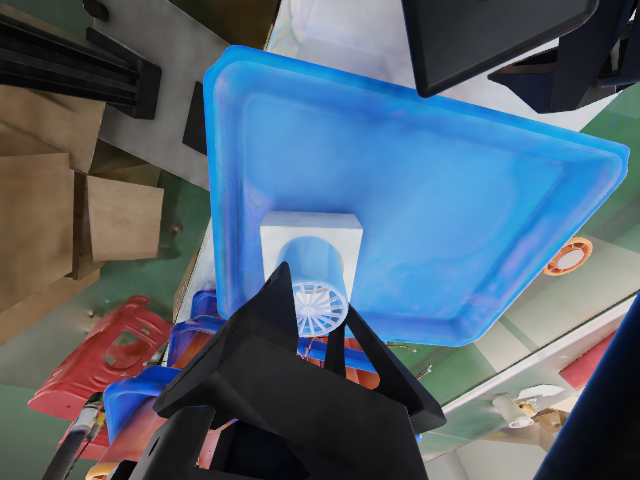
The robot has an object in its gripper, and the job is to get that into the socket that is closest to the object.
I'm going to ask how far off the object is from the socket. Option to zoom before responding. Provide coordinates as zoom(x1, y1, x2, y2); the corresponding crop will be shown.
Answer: zoom(250, 200, 390, 340)
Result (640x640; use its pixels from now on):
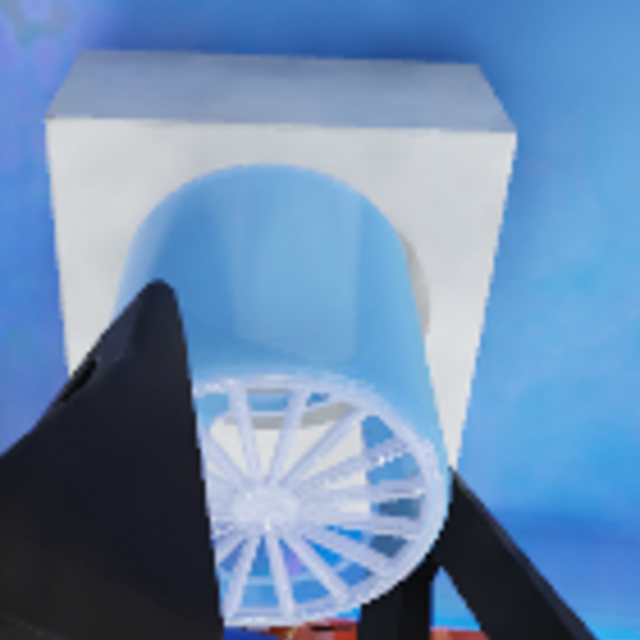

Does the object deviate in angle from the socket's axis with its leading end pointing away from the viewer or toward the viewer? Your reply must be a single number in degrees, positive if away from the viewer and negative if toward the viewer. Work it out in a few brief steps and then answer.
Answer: If it were straight, the object would be seen about 35° from end-on
It's seen about 35° from end-on
Its rear end leans 35 - 35 = 0°
Final answer: 0

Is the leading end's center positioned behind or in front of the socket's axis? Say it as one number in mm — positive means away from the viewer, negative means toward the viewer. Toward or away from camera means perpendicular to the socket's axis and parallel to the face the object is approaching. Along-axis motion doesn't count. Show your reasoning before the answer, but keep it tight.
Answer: Leading end at (266, 288), socket at (281, 317)
Gap along the axis ≈ 1.9 mm
Pushed straight in, it lands at (266, 283)
Its miss has a component of 34.7 px toward the viewer
Scale that way ≈ 4.07 px/mm
Offset = 34.7 / 4.07 = 8.5 mm
Final answer: -8.5

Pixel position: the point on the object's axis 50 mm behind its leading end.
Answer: (263, 488)

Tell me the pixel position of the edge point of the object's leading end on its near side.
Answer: (264, 162)

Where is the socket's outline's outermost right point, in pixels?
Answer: (430, 314)

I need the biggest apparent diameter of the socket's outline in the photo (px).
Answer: 302 px

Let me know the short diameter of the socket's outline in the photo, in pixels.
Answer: 244 px

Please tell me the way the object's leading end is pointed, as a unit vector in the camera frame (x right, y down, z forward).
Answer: [-0.04, -0.48, 0.88]

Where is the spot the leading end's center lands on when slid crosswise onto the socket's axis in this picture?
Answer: (281, 323)

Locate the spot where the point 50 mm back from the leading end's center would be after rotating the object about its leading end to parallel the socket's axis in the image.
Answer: (266, 487)

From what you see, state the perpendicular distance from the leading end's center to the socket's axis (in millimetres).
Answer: 9.0 mm
